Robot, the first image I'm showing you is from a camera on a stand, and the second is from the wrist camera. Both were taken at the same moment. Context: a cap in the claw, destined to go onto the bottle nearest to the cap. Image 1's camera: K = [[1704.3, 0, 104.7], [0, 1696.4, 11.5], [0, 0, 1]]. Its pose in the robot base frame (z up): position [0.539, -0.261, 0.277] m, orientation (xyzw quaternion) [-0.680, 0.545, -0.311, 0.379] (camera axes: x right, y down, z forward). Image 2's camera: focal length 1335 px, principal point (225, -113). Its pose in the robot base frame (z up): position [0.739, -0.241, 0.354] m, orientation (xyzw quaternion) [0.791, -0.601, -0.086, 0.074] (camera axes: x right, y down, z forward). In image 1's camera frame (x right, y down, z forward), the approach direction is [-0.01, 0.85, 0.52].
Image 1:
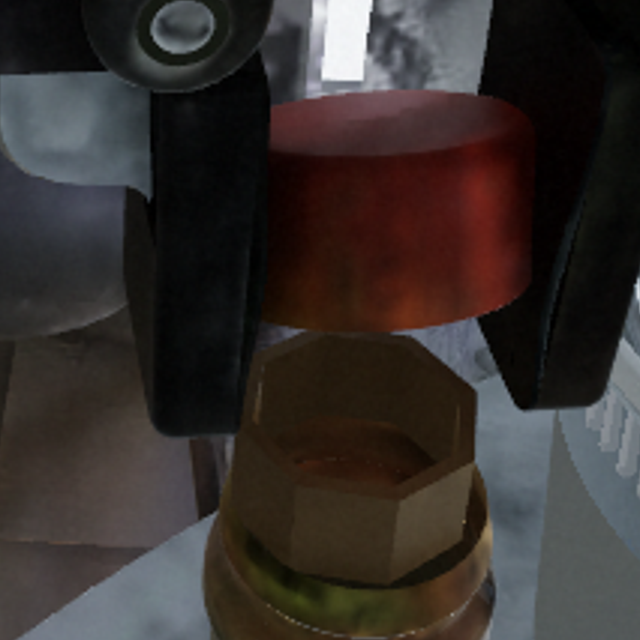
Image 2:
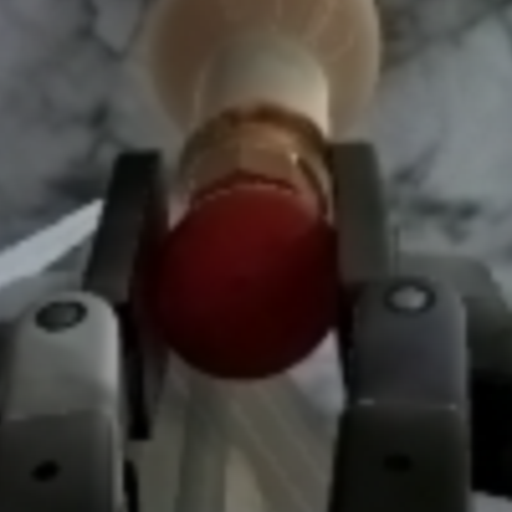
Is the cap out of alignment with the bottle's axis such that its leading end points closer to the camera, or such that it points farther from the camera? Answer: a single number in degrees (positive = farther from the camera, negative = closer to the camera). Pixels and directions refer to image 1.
-21
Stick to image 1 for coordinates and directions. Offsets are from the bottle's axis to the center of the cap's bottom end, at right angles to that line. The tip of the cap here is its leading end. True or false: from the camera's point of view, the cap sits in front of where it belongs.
False
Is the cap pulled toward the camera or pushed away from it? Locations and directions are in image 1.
pushed
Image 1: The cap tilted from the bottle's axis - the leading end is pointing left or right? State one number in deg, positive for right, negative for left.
9
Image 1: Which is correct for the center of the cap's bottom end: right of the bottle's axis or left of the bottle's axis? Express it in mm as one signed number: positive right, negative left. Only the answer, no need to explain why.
0.3
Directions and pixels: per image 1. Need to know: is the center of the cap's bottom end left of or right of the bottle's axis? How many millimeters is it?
0.3 mm right
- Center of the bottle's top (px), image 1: (356, 407)
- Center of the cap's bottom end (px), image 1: (376, 279)
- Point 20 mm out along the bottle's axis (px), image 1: (379, 220)
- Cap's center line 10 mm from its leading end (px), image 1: (371, 160)
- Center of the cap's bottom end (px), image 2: (249, 274)
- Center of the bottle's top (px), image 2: (248, 235)
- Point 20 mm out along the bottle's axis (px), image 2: (243, 306)
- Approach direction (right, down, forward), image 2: [0.05, -0.22, 0.97]
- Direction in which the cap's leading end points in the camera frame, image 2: [0.10, 0.16, 0.98]
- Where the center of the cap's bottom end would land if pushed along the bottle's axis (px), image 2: (252, 229)
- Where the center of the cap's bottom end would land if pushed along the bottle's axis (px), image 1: (362, 398)
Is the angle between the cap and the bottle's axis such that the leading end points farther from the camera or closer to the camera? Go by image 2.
Farther
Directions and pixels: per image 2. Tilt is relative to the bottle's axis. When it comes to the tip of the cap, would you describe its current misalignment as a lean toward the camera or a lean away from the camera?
Away
